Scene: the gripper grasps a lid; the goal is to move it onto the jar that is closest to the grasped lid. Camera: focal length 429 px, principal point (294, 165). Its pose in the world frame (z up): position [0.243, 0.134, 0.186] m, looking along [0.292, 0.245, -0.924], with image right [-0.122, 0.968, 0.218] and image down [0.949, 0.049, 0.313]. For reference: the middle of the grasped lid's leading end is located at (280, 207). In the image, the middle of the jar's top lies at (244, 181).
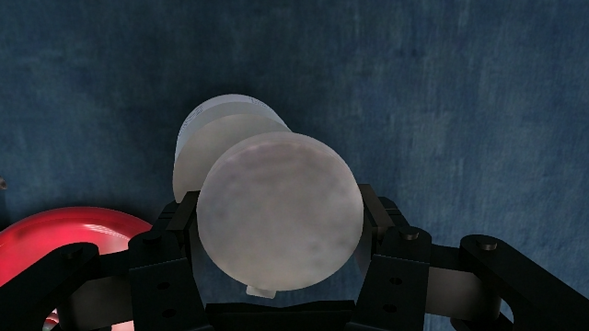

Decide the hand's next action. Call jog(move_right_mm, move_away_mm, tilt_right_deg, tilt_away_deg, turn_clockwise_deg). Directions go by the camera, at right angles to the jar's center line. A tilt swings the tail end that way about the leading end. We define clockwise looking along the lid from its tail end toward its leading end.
jog(-8.3, -8.0, 11, 2, 0)

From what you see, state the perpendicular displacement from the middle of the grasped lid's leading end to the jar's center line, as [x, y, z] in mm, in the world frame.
[-3.6, -11.0, 0.0]

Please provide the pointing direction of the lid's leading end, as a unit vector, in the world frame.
[-0.05, 0.18, -0.98]

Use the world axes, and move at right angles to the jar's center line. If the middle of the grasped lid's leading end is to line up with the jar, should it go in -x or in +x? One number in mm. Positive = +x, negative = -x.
-3.6

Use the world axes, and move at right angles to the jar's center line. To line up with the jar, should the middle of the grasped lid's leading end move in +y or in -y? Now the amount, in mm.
-y, 11.0 mm
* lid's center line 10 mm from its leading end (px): (280, 221)
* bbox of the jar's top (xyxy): [172, 113, 311, 243]
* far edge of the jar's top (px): (267, 238)
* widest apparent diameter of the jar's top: 139 px
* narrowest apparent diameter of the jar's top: 128 px
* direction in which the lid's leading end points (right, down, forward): [-0.03, -0.35, 0.94]
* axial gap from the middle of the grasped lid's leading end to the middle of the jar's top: 13.1 mm
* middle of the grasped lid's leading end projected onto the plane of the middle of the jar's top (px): (273, 192)
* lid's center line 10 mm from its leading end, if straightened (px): (286, 220)
